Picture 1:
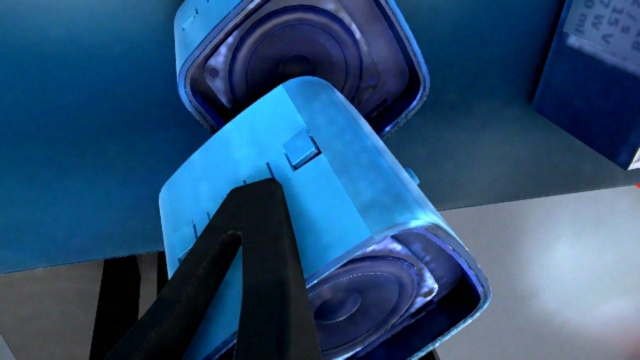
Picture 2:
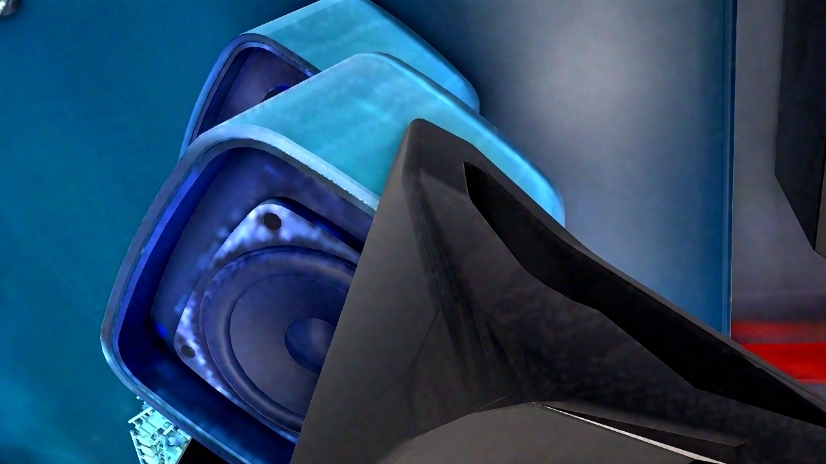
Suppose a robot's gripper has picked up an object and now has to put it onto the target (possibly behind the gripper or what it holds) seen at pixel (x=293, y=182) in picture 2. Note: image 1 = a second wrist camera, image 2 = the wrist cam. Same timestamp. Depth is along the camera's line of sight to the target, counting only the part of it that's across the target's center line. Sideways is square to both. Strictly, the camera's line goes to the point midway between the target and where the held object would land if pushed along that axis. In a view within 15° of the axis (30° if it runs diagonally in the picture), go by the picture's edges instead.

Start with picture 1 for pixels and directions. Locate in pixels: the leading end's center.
(287, 185)
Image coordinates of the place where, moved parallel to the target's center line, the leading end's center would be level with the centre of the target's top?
(283, 175)
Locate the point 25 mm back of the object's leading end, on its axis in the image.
(309, 234)
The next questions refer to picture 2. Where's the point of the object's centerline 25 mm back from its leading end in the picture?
(371, 259)
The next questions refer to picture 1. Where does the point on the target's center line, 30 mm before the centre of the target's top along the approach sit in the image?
(345, 131)
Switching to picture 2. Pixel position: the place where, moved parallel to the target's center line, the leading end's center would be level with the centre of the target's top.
(406, 204)
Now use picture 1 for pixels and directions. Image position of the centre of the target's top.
(316, 89)
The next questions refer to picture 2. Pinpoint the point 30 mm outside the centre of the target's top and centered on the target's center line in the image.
(238, 235)
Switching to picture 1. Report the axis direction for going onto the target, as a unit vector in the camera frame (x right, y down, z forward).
[-0.28, -0.57, 0.77]
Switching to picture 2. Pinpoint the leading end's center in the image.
(398, 215)
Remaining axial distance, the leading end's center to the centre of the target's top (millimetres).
6 mm
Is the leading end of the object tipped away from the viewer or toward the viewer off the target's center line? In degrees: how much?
away, 7.1°
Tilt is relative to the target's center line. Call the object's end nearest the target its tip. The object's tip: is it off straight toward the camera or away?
Away, by 7.1°.
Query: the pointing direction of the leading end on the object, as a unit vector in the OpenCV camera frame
[0.24, -0.45, 0.86]
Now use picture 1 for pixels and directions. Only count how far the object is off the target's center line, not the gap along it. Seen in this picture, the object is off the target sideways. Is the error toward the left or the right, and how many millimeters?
Toward the left, 25 mm
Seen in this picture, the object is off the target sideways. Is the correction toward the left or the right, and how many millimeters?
Toward the right, 25 mm
